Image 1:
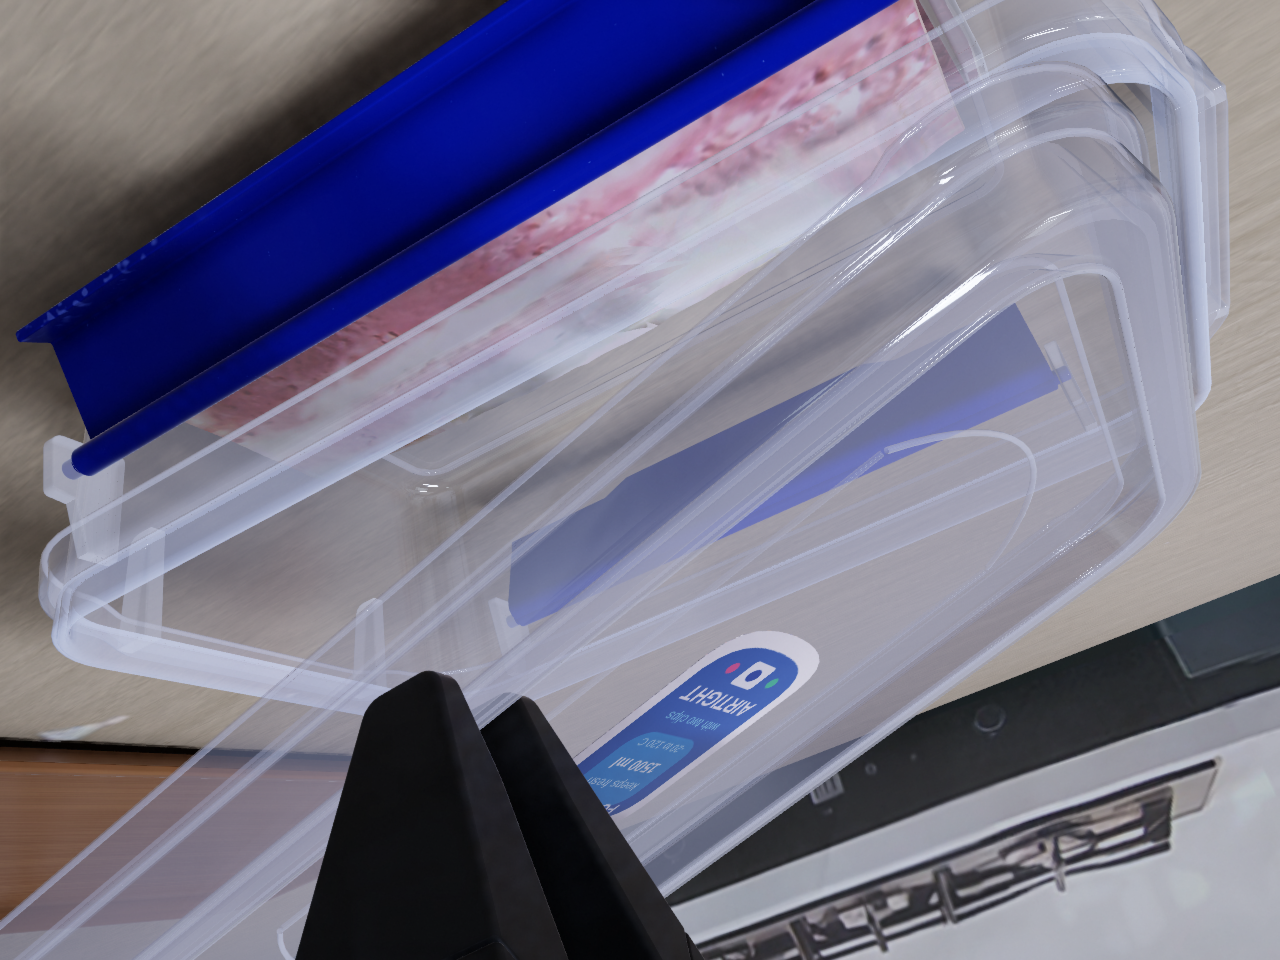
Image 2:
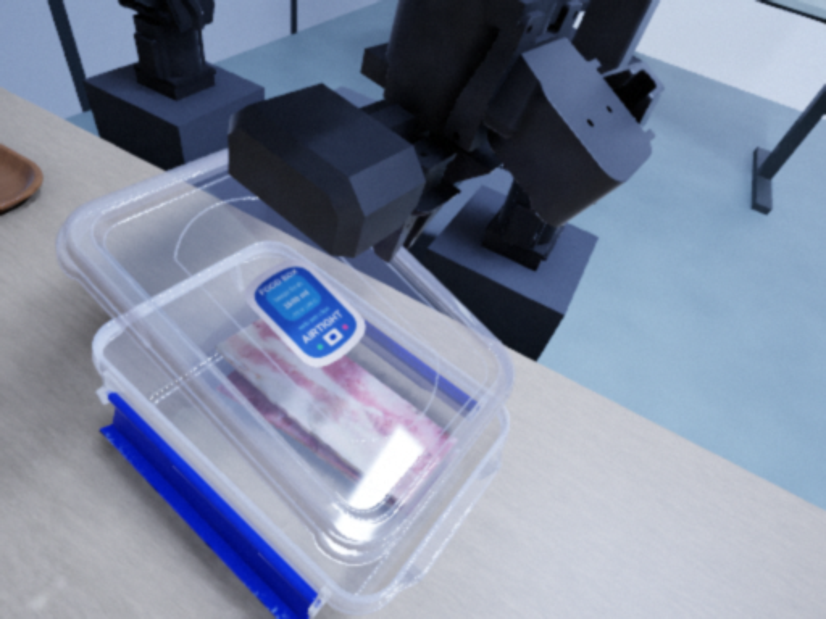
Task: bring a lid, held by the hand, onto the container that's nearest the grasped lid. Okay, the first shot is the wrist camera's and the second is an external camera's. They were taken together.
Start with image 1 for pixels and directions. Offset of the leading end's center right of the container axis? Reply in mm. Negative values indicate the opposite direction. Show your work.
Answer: Leading end at (637, 682), container at (672, 522)
Gap along the axis ≈ 30.4 mm
Pushed straight on, it lands at (598, 529)
Its miss has a component of 73.8 px left
Scale that way ≈ 5.26 px/mm
Offset = 73.8 / 5.26 = 14.0 mm
So: -14.0
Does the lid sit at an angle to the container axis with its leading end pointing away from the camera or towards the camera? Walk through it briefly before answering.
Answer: If it were straight, the lid would be seen about 74° from end-on
It's seen about 68° from end-on
Its rear end leans 74 - 68 = 6° towards the camera, so its leading end points away from the camera
So: Away
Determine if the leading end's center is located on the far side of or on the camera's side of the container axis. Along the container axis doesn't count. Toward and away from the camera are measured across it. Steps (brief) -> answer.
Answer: Image 1: leading end at (637, 682), container at (672, 522)
Image 2: leading end at (309, 318), container at (306, 376)
Let g be the gap along the axis, d the offset away from image 1's camera, and s the offset to the right in image 1
s ≈ -14.0 mm
In image 1 it looks 25.1 mm out along the axis: 0.92 g + 0.4 d + 0.01 s = 25.1
In image 2 it looks -0.1 mm across the axis (right is positive): -0.91 d + 0.41 s = -0.1
Solving: g = 30.1 mm, d = -6.2 mm
So: Camera's side
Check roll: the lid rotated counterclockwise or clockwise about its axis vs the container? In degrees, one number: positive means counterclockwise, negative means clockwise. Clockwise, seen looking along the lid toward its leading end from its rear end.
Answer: 0
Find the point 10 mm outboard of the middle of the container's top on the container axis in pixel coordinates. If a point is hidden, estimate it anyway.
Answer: (686, 569)
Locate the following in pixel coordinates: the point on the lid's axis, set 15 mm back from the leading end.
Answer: (679, 755)
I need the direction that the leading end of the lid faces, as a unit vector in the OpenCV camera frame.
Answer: [-0.47, -0.72, 0.51]
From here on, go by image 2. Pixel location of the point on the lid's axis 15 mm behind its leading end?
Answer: (315, 304)
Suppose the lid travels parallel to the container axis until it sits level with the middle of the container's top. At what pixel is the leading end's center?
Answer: (307, 354)
